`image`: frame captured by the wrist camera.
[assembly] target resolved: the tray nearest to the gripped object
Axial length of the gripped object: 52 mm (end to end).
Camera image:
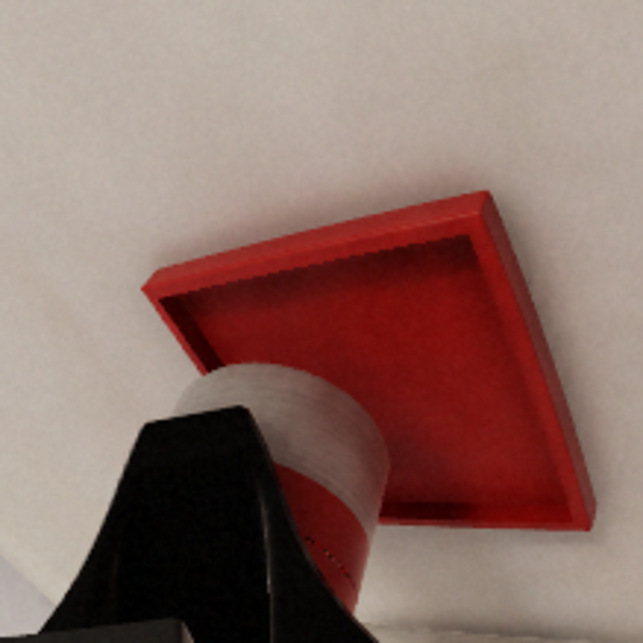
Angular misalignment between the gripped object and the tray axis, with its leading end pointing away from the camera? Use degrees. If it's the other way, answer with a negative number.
5

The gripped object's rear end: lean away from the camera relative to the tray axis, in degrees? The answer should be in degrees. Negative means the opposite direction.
-5

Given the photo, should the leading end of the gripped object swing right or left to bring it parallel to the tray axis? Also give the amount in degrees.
Right, 9°

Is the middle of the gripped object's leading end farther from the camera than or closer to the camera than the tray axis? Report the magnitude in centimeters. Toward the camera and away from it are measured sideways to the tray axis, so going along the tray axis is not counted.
Farther, 0.80 cm

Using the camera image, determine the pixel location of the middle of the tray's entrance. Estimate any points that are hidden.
(368, 410)

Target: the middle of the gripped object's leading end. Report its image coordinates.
(281, 440)

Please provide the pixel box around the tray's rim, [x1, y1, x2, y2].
[155, 232, 575, 524]

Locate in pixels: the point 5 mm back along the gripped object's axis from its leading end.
(276, 456)

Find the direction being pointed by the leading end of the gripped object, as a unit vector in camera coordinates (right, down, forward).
[0.31, -0.70, 0.64]

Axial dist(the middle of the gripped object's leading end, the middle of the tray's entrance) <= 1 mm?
No

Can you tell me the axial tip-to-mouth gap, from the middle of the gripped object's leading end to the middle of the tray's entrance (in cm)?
1.39 cm

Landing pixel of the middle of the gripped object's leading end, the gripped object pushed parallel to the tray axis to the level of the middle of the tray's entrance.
(305, 399)
